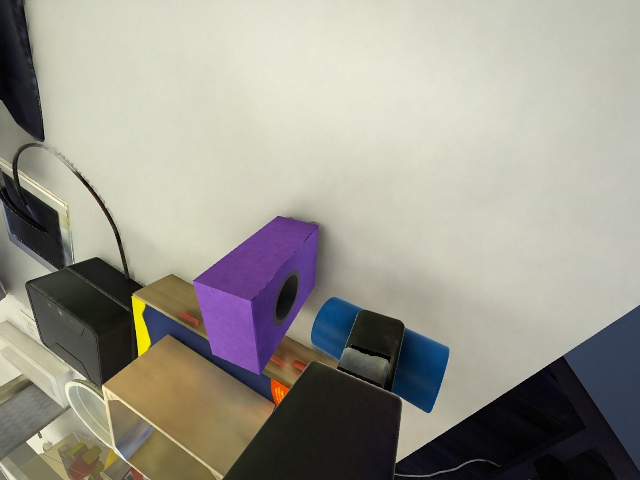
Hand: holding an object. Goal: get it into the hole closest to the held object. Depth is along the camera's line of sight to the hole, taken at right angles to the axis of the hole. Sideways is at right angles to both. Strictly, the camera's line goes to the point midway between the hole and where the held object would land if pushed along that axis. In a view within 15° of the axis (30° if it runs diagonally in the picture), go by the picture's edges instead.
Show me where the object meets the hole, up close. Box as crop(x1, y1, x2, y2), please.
crop(200, 140, 490, 430)
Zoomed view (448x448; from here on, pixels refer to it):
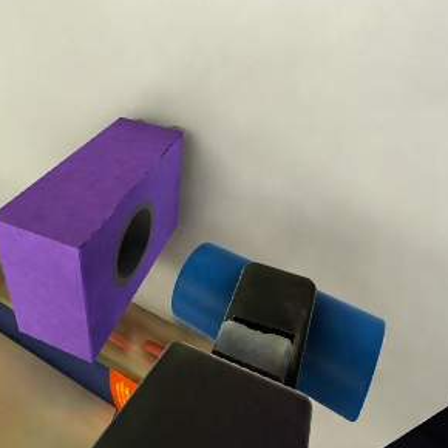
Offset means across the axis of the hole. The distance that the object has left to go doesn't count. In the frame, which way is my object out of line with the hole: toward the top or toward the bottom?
bottom
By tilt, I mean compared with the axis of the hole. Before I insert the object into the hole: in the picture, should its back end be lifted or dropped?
Lifted
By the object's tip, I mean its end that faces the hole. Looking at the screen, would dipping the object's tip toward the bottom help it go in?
Yes
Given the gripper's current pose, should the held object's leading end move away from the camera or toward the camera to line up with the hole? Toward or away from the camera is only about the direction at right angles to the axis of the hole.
away
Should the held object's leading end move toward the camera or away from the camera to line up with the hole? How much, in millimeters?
away, 19.8 mm
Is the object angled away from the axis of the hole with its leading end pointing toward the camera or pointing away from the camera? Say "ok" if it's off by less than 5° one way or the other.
away
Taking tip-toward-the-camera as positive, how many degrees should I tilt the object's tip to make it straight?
12 degrees
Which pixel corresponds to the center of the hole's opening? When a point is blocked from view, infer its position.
[135, 242]
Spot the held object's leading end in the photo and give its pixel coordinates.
[193, 278]
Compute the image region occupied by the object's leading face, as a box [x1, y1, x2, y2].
[169, 240, 214, 317]
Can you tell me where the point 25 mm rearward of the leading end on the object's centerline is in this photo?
[256, 311]
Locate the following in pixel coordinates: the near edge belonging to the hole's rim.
[123, 238]
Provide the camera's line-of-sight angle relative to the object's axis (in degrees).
68°
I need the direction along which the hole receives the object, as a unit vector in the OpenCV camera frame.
[-0.93, -0.23, 0.28]
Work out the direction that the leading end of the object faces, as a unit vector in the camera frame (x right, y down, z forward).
[-0.82, -0.27, 0.49]
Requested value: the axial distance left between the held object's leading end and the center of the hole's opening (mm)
32.8 mm
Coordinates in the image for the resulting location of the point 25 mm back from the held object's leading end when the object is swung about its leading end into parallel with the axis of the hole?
[261, 301]
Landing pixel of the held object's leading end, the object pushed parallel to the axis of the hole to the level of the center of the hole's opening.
[114, 251]
